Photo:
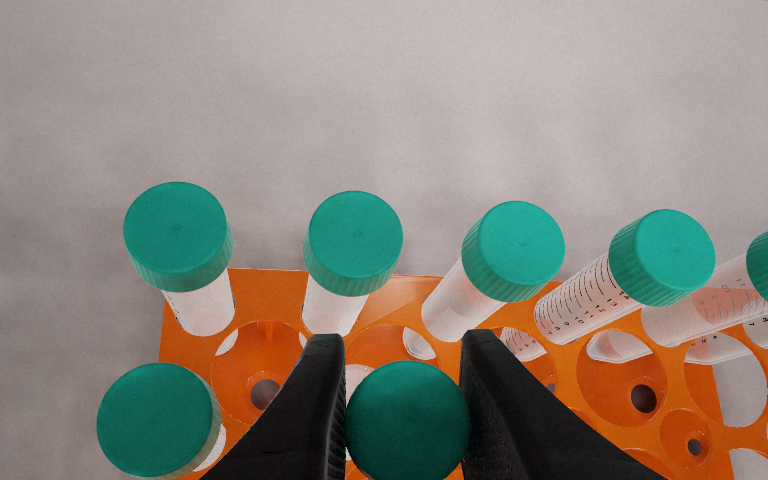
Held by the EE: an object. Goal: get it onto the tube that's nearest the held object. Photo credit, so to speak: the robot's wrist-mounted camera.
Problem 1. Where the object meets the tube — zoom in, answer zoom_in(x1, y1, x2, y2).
zoom_in(260, 180, 560, 480)
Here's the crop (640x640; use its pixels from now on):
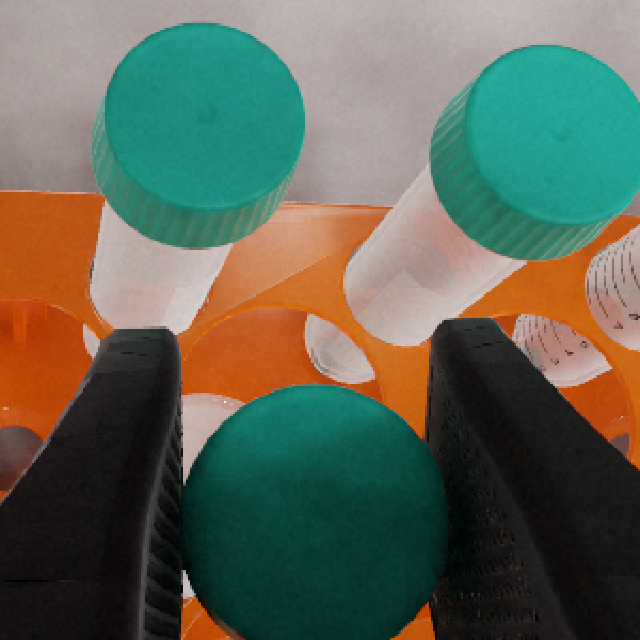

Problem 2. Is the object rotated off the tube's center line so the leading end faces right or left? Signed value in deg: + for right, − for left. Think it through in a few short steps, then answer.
Leading end at [309, 524]
10 mm back along its center line: [316, 518]
If it were straight, that would be at [335, 512]
The difference has a component of 19.0 px left
At about 13.15 px/mm, that's 19.0 / 13.15 = 1.4 mm
Its rear end leans asin(1.4 / 10) = 8° that way, so its leading end points right
Answer: 8

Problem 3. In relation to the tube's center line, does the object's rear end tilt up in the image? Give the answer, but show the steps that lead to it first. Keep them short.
Leading end at [309, 524]
10 mm back along its center line: [316, 518]
If it were straight, that would be at [335, 512]
The difference has a component of 6.2 px down in the image
At about 13.9 px/mm, that's 6.2 / 13.9 = 0.4 mm
Its rear end leans asin(0.4 / 10) = 2° that way, so its leading end points up in the image
Answer: No

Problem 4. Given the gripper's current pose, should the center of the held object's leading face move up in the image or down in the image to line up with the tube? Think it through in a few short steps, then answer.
Leading end at [309, 524], tube at [203, 486]
Gap along the axis ≈ 10.0 mm
Pushed straight on, it lands at [287, 535]
Its miss has a component of 47.3 px down in the image
Scale that way ≈ 11.72 px/mm
Offset = 47.3 / 11.72 = 4.0 mm
Answer: Up
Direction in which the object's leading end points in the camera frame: [-0.02, 0.32, 0.95]
